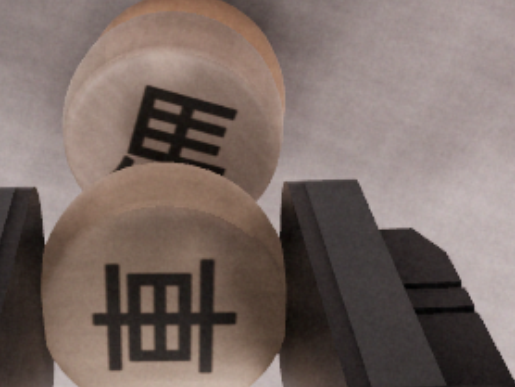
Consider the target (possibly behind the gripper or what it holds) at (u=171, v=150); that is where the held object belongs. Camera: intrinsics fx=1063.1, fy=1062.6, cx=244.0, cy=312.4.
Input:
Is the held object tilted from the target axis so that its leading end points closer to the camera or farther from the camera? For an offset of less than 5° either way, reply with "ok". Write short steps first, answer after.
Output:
If it were straight, the held object would be seen about 37° from end-on
It's seen about 28° from end-on
Its tail end leans 37 - 28 = 9° closer to the camera, so its leading end points farther from the camera
Answer: farther

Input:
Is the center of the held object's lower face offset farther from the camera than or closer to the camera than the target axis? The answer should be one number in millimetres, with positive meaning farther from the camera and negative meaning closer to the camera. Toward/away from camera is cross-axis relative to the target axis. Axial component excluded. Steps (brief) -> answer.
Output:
Leading end at (164, 267), target at (171, 150)
Gap along the axis ≈ 14.3 mm
Pushed straight on, it lands at (171, 192)
Its miss has a component of 42.1 px farther from the camera
Scale that way ≈ 7.53 px/mm
Offset = 42.1 / 7.53 = 5.6 mm
Answer: 5.6

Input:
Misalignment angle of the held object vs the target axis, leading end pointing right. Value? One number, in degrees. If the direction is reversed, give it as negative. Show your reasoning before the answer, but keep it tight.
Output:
Leading end at (164, 267)
10 mm back along its center line: (165, 315)
If it were straight, that would be at (159, 328)
The difference has a component of 4.9 px right
At about 10.32 px/mm, that's 4.9 / 10.32 = 0.5 mm
Its tail end leans asin(0.5 / 10) = 3° that way, so its leading end points left
Answer: -3

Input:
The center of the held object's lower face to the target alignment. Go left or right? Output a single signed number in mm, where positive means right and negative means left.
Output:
-0.5
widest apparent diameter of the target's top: 219 px
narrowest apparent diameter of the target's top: 189 px
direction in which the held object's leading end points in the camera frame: [-0.07, -0.51, 0.86]
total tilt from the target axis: 9°
